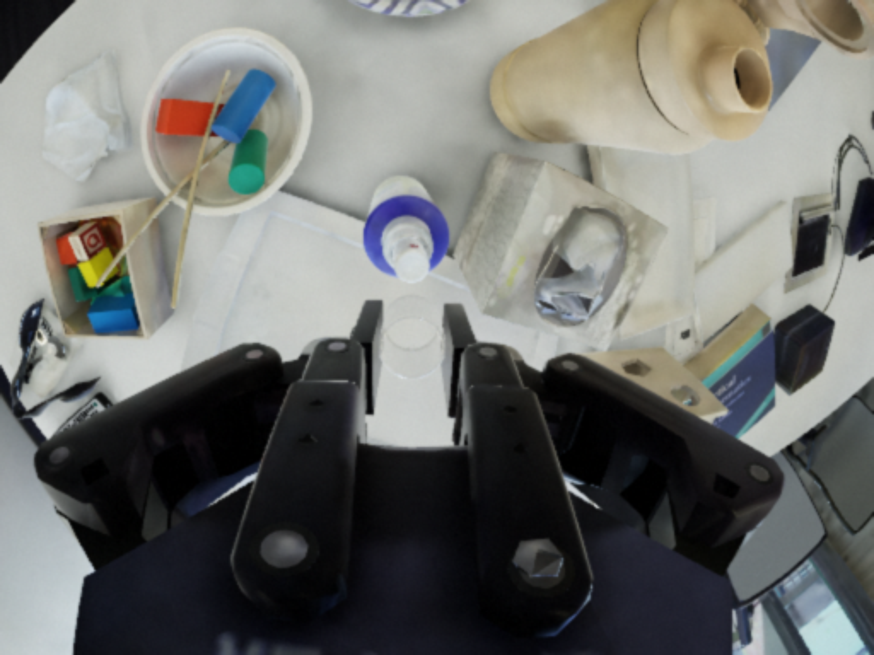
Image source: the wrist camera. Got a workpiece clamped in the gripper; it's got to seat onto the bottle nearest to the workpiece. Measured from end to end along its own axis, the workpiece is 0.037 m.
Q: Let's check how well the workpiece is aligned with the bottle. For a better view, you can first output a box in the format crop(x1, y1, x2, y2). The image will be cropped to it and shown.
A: crop(350, 170, 570, 390)
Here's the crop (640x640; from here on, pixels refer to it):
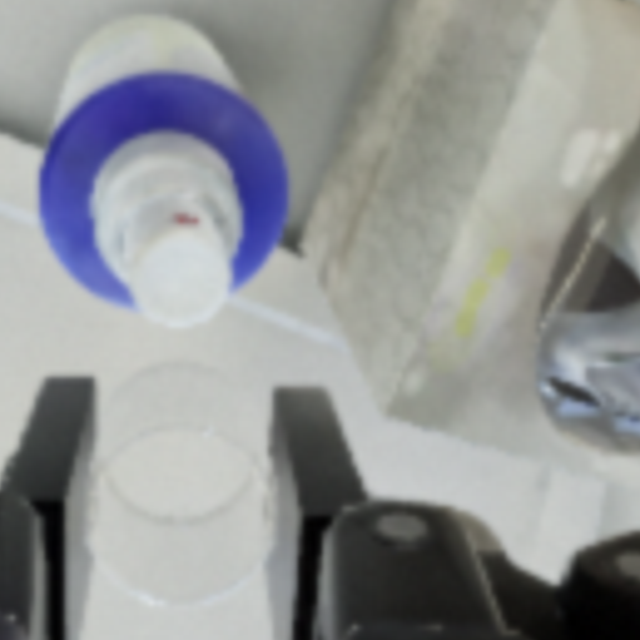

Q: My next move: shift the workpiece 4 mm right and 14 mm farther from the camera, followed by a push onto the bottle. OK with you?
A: Not yet. That move goes the wrong way. Swing the workpiece's back end 15 degrees farther from the camera, pivoting on its leading end. Move the workpiece 4 mm right and 14 mm closer to the camera. Then slide it straight on.

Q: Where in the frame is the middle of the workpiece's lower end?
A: (178, 444)

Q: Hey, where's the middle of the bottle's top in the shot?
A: (180, 279)

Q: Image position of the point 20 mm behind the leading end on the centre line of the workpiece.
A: (179, 478)

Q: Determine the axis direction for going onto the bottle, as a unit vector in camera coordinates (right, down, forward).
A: [-0.12, -0.46, 0.88]

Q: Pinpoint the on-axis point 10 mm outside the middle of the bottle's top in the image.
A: (184, 301)

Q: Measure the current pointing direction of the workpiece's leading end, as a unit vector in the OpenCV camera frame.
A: [-0.07, -0.22, 0.97]

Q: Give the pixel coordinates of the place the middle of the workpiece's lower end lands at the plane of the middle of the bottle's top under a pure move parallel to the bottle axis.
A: (168, 363)

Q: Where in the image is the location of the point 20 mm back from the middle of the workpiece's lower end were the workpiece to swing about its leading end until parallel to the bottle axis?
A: (187, 517)

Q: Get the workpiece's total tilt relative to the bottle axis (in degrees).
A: 15
